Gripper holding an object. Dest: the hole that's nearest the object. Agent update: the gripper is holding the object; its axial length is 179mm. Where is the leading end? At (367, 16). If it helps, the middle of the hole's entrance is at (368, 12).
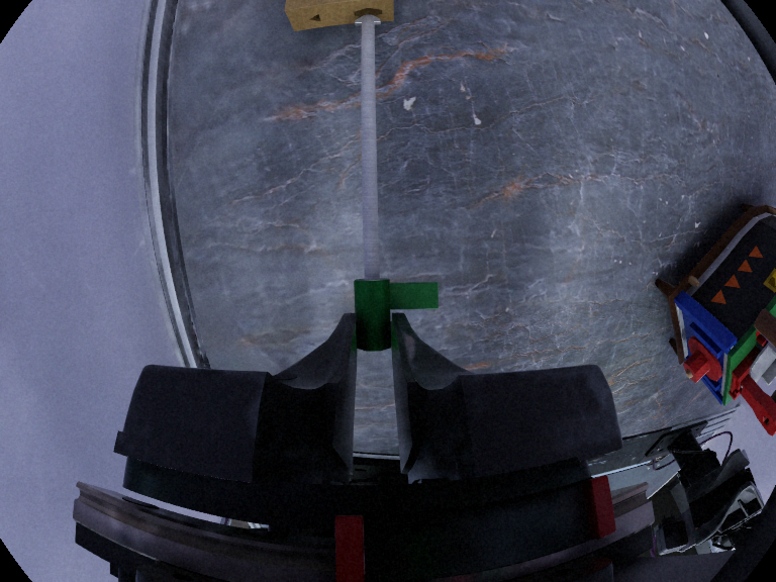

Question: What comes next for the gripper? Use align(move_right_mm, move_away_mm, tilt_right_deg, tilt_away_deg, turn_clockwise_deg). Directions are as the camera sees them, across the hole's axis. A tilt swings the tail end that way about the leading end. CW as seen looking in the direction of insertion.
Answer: align(0.1, -0.4, 1, 0, 0)
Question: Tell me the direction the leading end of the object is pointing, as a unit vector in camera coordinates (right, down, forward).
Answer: [-0.03, -0.99, -0.12]
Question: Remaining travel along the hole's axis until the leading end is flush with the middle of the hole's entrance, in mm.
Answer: 3 mm
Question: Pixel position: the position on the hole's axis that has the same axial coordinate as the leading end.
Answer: (368, 15)
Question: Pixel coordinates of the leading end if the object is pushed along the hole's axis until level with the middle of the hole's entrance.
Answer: (367, 13)
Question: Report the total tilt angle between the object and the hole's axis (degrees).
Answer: 0.7°
